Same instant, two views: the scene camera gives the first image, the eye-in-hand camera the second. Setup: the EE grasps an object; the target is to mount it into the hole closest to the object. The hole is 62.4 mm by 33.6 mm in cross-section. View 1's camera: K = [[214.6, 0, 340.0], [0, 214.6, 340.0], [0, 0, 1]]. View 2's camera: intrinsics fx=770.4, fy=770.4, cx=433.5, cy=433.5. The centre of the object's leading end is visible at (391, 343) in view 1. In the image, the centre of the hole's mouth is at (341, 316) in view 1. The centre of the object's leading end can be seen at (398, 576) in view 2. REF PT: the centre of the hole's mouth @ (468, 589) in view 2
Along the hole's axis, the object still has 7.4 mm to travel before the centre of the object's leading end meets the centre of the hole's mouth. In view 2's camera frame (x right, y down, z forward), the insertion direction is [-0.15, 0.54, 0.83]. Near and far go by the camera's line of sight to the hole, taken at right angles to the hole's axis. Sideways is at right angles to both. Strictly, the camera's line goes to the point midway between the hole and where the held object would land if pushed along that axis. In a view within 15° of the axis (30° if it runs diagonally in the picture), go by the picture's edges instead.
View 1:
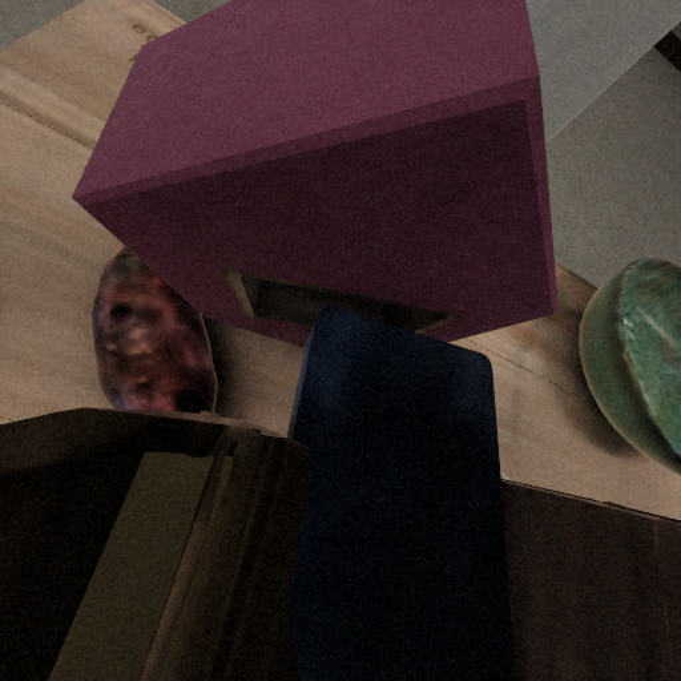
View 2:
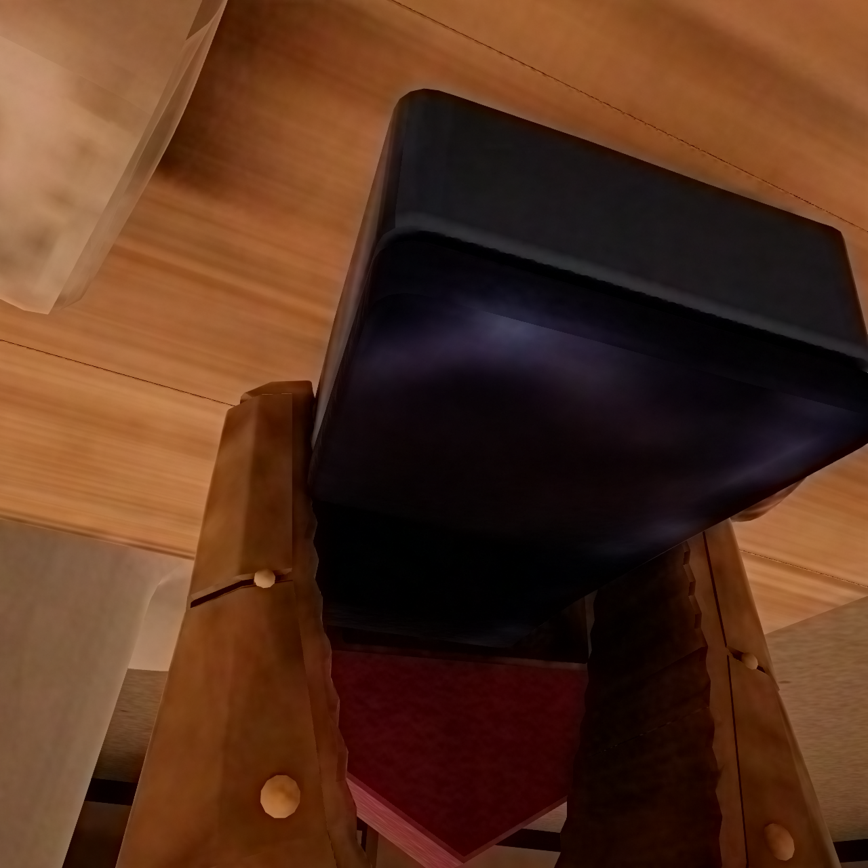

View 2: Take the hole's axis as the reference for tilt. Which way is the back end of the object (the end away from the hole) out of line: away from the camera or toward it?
Toward it
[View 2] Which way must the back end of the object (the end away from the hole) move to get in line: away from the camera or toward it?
Away from the camera
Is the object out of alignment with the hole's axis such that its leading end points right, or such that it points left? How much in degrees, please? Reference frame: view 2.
left, 9 deg
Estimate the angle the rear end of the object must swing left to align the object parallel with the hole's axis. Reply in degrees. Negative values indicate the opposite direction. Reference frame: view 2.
+9
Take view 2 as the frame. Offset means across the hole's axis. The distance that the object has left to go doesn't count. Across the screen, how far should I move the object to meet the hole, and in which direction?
17.6 mm to the right
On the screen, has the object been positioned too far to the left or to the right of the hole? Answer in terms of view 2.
It has been positioned too far to the left.
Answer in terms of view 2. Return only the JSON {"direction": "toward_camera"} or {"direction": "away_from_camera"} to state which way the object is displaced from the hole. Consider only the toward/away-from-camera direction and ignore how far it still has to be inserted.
{"direction": "toward_camera"}
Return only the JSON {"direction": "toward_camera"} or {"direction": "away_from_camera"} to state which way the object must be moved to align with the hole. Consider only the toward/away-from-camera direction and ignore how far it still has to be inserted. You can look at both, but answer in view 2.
{"direction": "away_from_camera"}
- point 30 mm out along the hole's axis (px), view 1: (333, 403)
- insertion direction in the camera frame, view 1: [0.09, -0.97, 0.23]
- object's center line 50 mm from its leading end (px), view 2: (459, 502)
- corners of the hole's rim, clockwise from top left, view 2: (354, 518), (580, 542), (589, 664), (341, 642)
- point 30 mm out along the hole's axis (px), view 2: (493, 539)
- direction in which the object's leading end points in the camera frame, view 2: [-0.27, 0.44, 0.86]
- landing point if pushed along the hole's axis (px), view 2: (395, 587)
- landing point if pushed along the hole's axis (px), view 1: (391, 323)
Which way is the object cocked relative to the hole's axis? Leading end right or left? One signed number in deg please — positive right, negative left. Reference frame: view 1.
+5
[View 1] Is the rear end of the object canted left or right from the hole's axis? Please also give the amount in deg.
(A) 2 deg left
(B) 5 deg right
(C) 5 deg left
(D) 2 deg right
C
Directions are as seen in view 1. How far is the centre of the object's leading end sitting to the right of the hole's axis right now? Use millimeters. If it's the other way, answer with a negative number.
+18.2
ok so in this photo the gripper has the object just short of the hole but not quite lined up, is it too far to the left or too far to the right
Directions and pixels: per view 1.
too far to the right
